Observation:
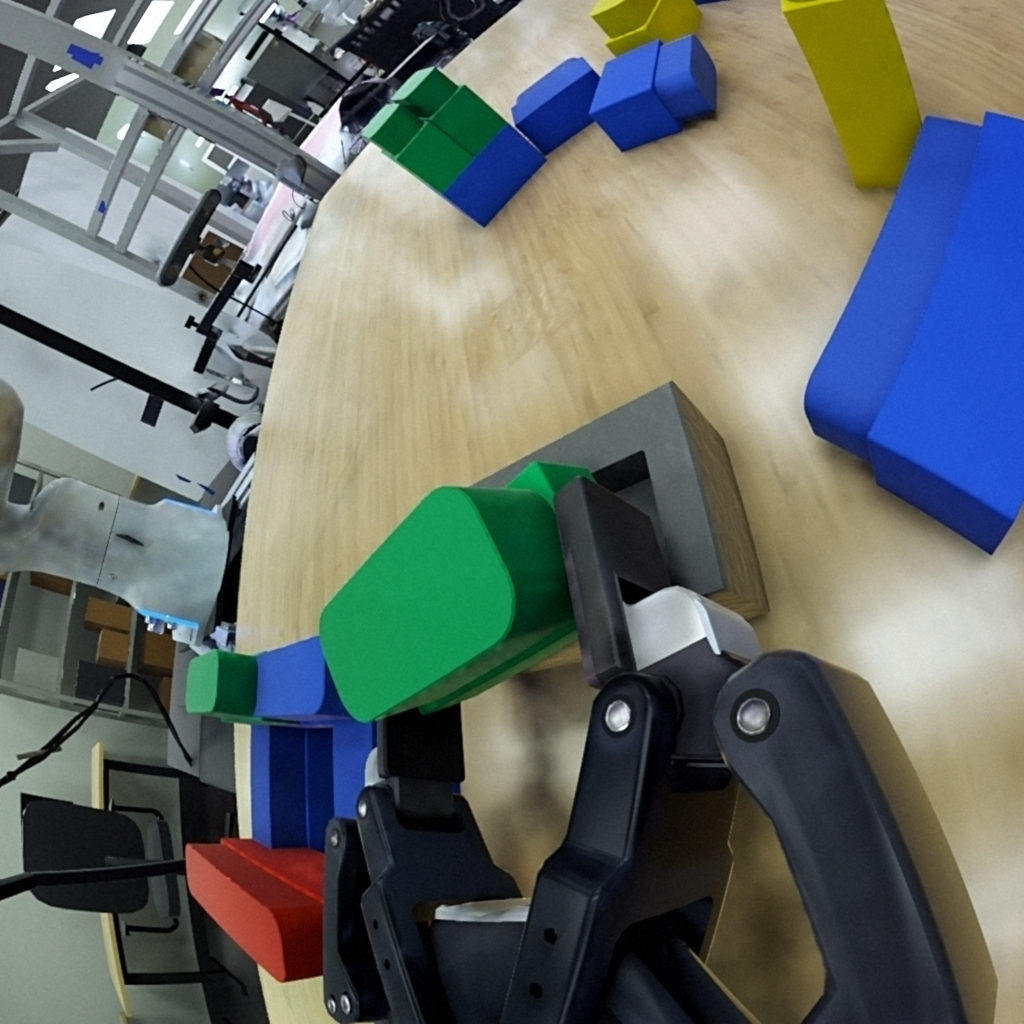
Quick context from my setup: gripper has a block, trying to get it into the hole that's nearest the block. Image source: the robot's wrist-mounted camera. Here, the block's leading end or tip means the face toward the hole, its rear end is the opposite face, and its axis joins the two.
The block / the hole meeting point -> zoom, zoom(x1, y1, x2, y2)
zoom(320, 390, 850, 920)
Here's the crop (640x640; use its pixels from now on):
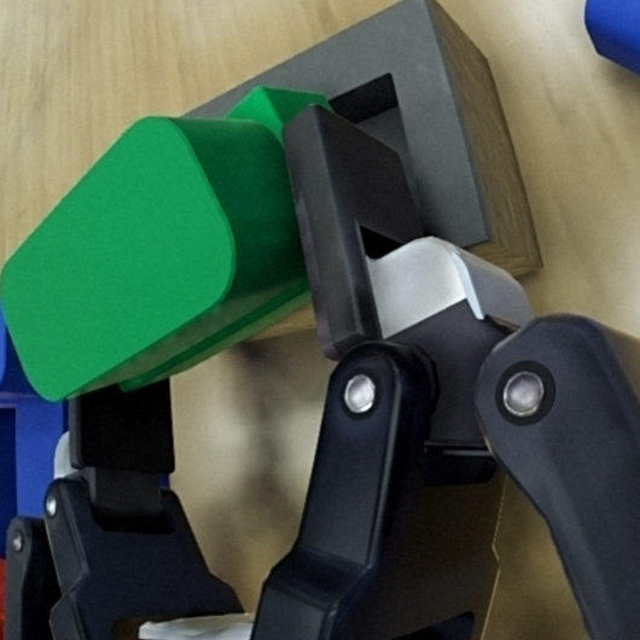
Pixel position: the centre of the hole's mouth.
[276, 193]
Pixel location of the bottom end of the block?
[246, 248]
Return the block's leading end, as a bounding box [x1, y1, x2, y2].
[130, 90, 409, 371]
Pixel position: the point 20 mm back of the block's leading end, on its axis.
[175, 263]
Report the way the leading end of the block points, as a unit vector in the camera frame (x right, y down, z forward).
[0.64, -0.01, 0.77]
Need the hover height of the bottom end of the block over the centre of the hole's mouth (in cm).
0.99
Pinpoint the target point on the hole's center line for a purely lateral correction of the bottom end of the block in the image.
[247, 182]
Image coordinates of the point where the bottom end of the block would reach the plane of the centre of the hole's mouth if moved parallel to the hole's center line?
[276, 256]
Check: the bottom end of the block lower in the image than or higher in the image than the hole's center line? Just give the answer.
Lower
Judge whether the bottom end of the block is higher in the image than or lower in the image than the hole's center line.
Lower
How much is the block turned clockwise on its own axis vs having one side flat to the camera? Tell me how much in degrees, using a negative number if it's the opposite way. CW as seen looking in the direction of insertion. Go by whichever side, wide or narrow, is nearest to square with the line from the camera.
-18
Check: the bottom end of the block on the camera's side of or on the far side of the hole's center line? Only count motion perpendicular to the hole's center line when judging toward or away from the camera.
Camera's side
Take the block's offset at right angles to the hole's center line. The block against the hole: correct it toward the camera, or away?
away
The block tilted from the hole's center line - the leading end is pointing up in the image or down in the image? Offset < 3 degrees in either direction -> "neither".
Up
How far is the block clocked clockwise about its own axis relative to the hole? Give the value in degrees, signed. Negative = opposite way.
-13
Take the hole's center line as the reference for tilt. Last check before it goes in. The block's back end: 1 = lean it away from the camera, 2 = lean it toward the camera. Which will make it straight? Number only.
1
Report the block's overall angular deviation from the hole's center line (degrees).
18
